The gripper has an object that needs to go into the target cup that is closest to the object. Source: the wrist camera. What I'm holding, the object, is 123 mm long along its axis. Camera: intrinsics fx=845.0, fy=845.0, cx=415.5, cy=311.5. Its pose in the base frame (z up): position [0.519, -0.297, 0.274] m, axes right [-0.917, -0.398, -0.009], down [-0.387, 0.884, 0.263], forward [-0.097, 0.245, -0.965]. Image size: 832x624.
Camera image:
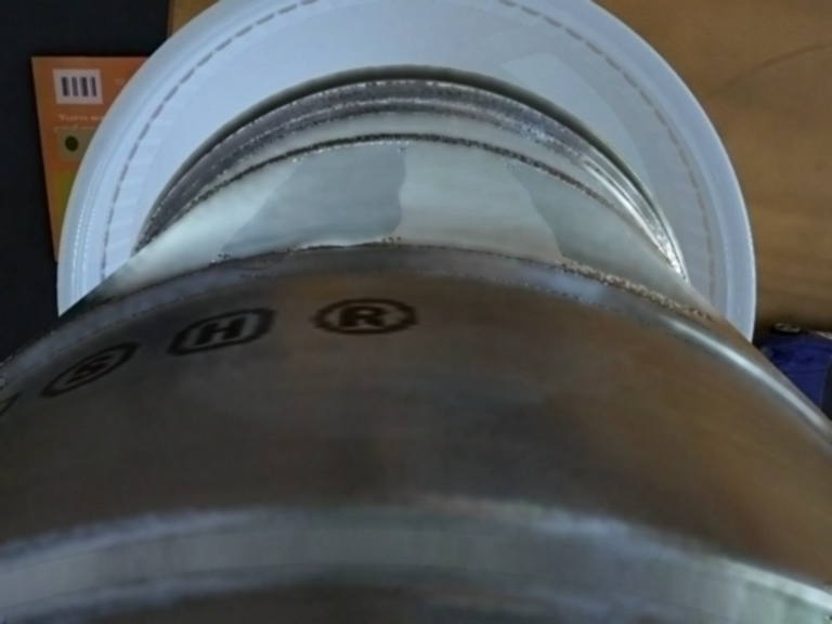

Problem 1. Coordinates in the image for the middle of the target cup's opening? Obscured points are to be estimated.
(405, 324)

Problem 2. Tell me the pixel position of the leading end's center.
(406, 362)

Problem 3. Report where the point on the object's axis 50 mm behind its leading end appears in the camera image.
(398, 510)

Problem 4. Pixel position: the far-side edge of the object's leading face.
(389, 610)

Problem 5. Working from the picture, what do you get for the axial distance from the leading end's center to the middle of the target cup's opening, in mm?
1 mm

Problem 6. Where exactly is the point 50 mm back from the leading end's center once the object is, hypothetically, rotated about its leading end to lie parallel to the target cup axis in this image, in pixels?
(397, 508)

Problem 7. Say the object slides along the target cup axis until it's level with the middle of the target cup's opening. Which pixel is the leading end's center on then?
(406, 359)

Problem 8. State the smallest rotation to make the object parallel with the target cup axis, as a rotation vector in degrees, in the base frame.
[0, 0, 0]

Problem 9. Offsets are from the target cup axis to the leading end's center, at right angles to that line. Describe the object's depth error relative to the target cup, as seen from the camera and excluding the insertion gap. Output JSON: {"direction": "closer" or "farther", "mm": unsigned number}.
{"direction": "farther", "mm": 6}

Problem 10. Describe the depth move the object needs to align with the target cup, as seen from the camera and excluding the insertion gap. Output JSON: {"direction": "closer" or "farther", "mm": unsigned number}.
{"direction": "closer", "mm": 6}

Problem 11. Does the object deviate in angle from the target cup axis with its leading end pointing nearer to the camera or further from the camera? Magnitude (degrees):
0 degrees

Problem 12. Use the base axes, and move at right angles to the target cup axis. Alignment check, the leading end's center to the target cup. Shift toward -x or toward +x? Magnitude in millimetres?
+x, 3 mm

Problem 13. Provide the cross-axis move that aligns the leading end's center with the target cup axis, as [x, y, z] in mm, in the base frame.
[2.6, -5.7, 0.0]

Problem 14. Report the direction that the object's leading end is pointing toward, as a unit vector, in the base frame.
[0.00, 0.00, -1.00]

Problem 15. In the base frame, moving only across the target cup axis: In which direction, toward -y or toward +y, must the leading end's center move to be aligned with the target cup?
-y

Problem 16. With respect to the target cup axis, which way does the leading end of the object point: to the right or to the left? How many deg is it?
0 degrees
